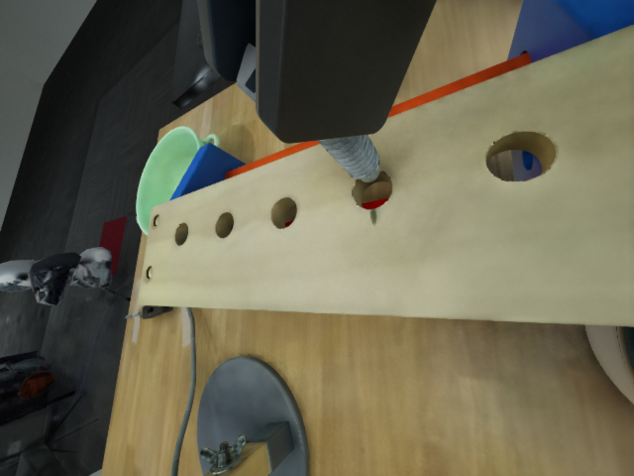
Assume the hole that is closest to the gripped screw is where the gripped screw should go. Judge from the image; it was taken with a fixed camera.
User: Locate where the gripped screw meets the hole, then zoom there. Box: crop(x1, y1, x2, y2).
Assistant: crop(280, 90, 420, 230)
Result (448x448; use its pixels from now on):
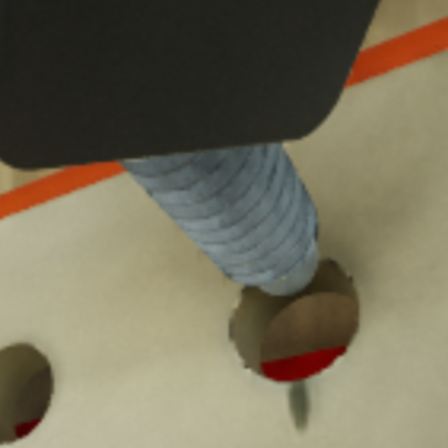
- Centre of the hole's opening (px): (292, 318)
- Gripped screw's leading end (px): (287, 265)
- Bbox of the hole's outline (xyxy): [232, 257, 357, 380]
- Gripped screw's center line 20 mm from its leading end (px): (221, 175)
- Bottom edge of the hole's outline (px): (295, 380)
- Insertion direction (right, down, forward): [0.50, 0.17, 0.85]
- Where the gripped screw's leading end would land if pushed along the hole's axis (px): (292, 273)
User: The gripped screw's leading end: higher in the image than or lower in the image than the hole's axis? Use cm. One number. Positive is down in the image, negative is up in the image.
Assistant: -0.5
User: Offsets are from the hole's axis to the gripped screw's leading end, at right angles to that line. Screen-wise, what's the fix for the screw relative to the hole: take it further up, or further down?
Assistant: Take it further down on the screen.
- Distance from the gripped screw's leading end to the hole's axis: 0.5 cm
